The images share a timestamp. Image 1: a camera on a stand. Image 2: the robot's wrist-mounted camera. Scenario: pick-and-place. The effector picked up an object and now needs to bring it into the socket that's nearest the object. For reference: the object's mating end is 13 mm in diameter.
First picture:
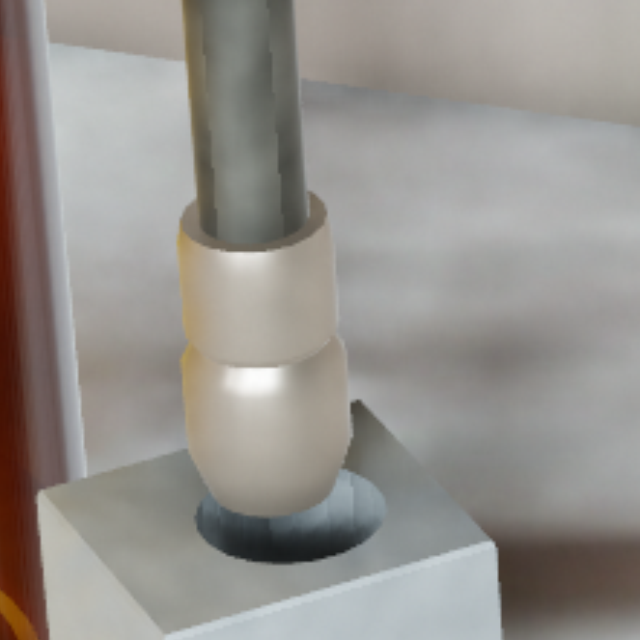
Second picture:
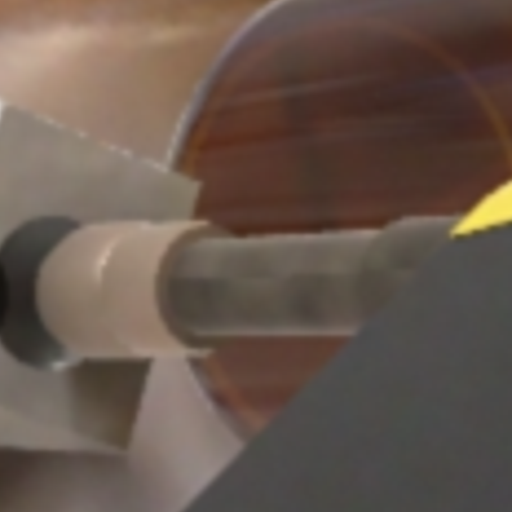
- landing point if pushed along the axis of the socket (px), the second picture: (68, 292)
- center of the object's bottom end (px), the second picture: (72, 291)
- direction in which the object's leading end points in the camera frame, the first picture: [0.08, 0.87, 0.49]
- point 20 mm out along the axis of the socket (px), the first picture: (274, 297)
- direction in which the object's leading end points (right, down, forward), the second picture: [-0.58, 0.22, 0.78]
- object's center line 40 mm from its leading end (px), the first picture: (241, 56)
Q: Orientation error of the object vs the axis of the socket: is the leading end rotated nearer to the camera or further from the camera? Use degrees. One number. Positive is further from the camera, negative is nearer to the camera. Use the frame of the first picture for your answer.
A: -0.2
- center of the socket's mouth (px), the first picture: (290, 513)
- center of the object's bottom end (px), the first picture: (273, 496)
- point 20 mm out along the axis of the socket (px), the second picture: (154, 288)
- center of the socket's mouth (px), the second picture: (52, 292)
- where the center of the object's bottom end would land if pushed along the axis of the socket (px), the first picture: (274, 505)
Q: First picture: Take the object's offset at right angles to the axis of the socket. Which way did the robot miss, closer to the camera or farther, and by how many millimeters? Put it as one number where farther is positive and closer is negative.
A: +1 mm
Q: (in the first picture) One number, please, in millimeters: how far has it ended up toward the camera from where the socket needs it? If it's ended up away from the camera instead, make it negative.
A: -1 mm
